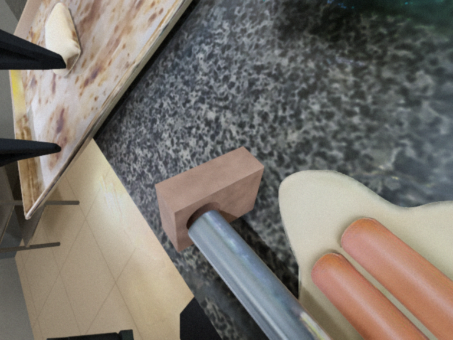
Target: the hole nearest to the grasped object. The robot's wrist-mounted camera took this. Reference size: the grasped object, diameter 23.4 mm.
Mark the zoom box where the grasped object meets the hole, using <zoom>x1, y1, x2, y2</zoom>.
<zoom>120, 160, 300, 340</zoom>
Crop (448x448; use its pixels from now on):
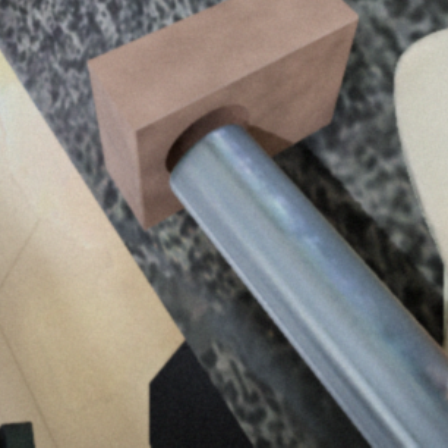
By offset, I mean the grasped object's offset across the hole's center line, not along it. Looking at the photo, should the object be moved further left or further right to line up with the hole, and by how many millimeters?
Further right, 2.7 mm
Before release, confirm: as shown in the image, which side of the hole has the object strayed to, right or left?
Left
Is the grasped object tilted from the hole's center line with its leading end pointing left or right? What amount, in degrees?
3° left
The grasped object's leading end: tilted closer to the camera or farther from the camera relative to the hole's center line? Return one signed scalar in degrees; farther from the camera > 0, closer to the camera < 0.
-4
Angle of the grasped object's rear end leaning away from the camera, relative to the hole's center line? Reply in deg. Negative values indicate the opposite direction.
+4
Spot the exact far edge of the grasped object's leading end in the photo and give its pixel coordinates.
x=216, y=169
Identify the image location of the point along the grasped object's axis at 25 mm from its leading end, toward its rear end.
x=270, y=232
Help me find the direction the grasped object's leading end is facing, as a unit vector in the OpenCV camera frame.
[-0.64, -0.63, 0.45]
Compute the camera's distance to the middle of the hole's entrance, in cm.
17.3 cm
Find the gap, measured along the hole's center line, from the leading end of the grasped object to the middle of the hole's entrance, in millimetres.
3.2
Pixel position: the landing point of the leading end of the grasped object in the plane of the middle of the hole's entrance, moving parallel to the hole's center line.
x=200, y=147
